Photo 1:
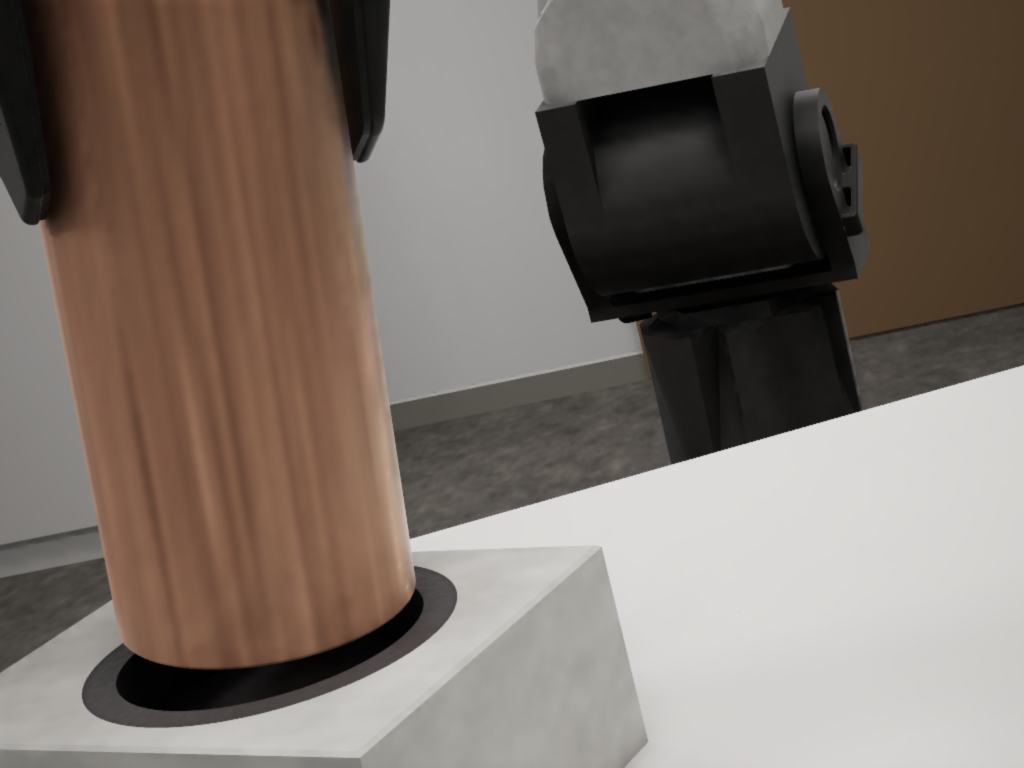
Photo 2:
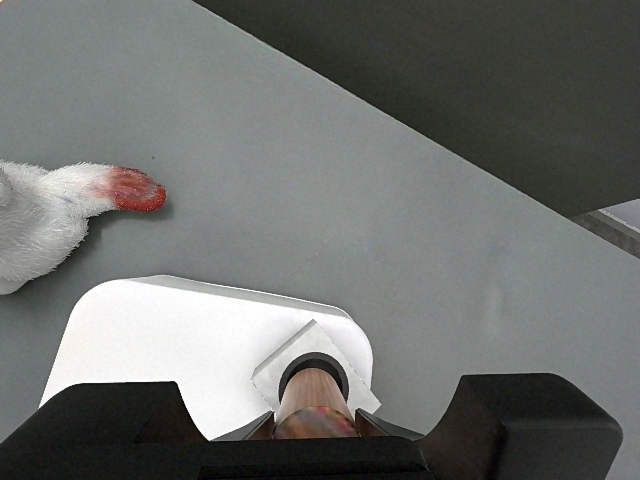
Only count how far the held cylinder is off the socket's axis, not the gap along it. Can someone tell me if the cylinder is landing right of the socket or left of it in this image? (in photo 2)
It's landing left of it.

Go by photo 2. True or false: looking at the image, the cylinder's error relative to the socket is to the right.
False

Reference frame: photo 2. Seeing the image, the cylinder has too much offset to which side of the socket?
The left

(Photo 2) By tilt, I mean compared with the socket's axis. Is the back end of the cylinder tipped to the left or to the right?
left

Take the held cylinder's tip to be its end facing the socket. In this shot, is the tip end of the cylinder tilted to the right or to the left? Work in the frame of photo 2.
It's tilted to the right.

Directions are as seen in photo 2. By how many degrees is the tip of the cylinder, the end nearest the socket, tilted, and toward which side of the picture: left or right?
3° to the right

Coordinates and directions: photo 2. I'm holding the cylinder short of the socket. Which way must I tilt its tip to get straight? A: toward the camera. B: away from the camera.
A

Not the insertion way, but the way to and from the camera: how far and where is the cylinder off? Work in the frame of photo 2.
5 mm too far from the camera
